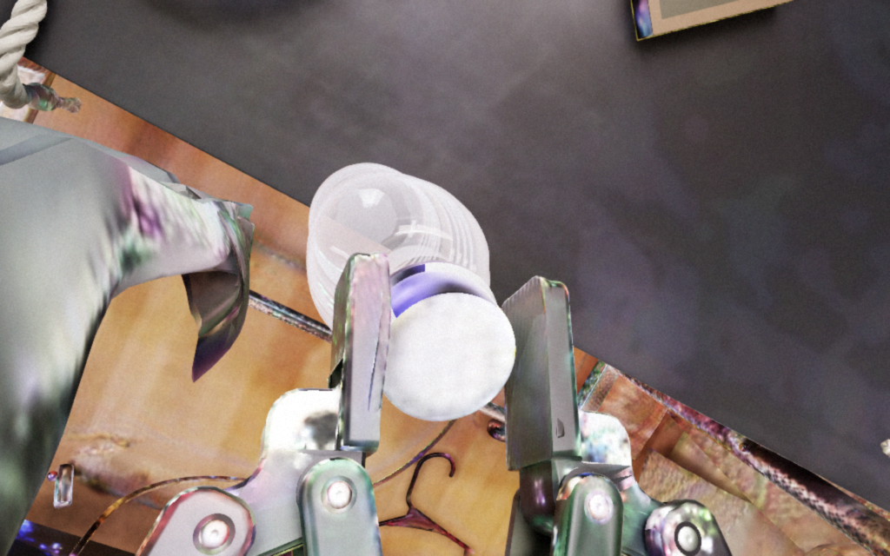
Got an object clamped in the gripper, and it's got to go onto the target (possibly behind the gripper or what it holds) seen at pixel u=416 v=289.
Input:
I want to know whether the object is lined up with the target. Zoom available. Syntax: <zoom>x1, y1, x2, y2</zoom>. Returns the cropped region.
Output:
<zoom>290, 130, 610, 450</zoom>
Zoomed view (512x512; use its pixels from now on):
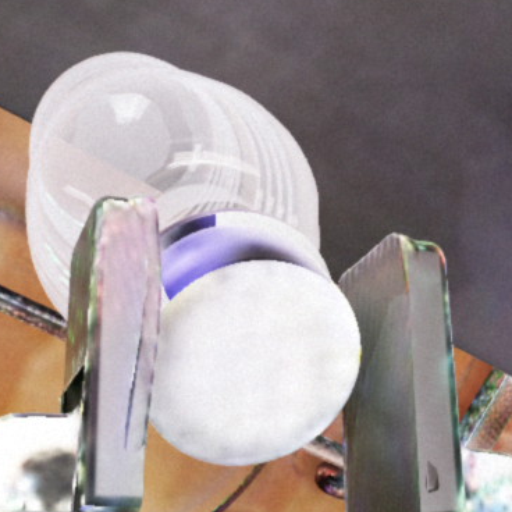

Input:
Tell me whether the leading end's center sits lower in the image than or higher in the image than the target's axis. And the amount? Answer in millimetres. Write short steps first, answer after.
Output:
Leading end at (223, 312), target at (201, 254)
Gap along the axis ≈ 40.4 mm
Pushed straight on, it lands at (184, 252)
Its miss has a component of 3.2 px toward the top of the picture
Scale that way ≈ 5.33 px/mm
Offset = 3.2 / 5.33 = 0.6 mm
Answer: higher, 0.6 mm

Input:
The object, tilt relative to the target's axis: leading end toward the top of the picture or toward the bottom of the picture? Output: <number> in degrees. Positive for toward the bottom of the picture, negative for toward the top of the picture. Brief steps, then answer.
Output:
Leading end at (223, 312)
10 mm back along its center line: (238, 342)
If it were straight, that would be at (236, 332)
The difference has a component of 10.7 px toward the bottom of the picture
At about 7.11 px/mm, that's 10.7 / 7.11 = 1.5 mm
Its back end leans asin(1.5 / 10) = 9° that way, so its leading end points toward the top of the picture
Answer: -9

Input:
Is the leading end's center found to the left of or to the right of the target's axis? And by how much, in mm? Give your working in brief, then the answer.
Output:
Leading end at (223, 312), target at (201, 254)
Gap along the axis ≈ 40.4 mm
Pushed straight on, it lands at (184, 252)
Its miss has a component of 17.2 px to the left
Scale that way ≈ 5.42 px/mm
Offset = 17.2 / 5.42 = 3.2 mm
Answer: left, 3.2 mm

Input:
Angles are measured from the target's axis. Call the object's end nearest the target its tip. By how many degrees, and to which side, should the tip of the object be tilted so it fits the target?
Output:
2° to the right

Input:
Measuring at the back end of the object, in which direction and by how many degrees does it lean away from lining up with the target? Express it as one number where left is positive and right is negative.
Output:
-2°
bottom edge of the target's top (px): (202, 351)
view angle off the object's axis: 27°
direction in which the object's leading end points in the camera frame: [-0.23, -0.34, 0.91]
